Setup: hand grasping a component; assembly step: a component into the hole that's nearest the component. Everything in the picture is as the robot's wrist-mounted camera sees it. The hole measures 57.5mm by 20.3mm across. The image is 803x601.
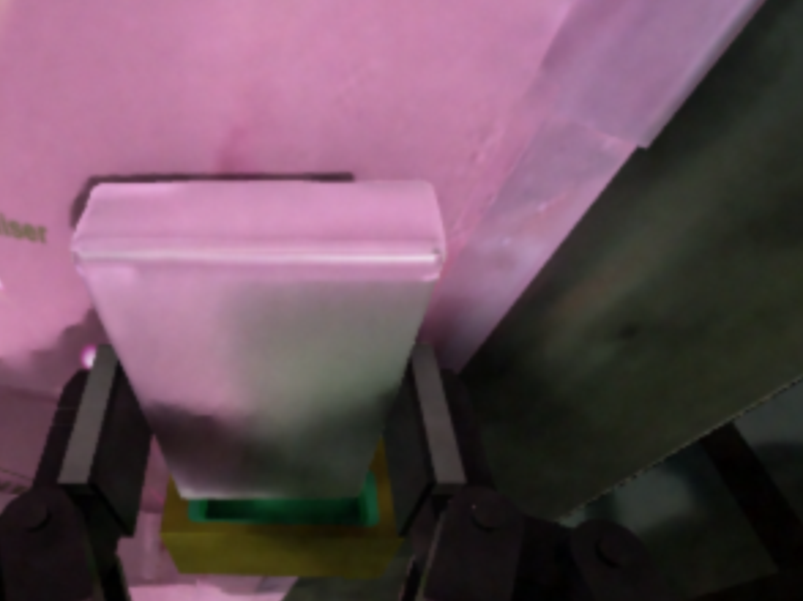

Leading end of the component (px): [270, 475]
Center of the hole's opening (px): [283, 494]
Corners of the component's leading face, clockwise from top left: [186, 451], [354, 450], [358, 500], [180, 500]
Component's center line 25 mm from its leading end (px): [268, 428]
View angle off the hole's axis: 31°
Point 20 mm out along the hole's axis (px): [285, 460]
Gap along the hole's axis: 12.9 mm
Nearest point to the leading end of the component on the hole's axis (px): [284, 473]
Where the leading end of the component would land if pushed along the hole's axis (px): [270, 496]
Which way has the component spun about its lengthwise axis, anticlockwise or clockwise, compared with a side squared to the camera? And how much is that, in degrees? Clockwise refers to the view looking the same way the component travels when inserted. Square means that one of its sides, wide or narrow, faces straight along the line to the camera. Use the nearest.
3° clockwise
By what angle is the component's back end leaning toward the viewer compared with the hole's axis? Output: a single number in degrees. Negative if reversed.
4
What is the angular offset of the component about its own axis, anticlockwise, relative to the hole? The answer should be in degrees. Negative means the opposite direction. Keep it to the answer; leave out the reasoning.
1
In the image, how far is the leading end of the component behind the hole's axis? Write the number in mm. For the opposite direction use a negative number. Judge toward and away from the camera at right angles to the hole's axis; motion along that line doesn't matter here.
-0.6
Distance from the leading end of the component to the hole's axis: 4.7 mm
